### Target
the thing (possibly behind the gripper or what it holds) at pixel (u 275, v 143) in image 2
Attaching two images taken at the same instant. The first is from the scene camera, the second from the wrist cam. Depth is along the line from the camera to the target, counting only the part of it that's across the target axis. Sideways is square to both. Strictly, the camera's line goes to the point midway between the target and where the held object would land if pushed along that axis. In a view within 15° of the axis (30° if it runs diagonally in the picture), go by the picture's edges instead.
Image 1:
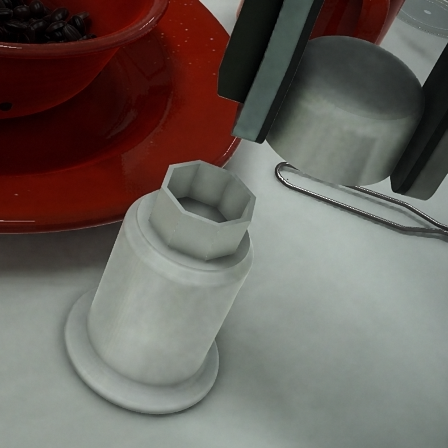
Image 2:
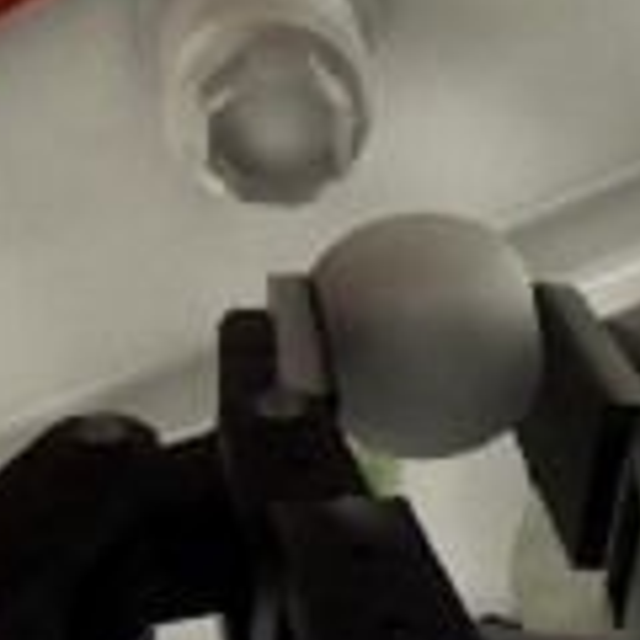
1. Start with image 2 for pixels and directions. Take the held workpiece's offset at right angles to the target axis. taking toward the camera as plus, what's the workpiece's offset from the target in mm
-15.4 mm
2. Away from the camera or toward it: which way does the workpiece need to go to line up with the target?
toward
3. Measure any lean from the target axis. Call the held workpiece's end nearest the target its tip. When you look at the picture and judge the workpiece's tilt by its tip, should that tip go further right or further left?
The tip should go further left.
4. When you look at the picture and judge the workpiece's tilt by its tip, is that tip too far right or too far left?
The tip is too far right.
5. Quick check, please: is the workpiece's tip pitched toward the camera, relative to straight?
Yes
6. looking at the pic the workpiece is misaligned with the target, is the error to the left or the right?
to the right
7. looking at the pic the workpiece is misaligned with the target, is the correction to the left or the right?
to the left
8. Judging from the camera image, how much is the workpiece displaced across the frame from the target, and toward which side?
13.6 mm toward the right
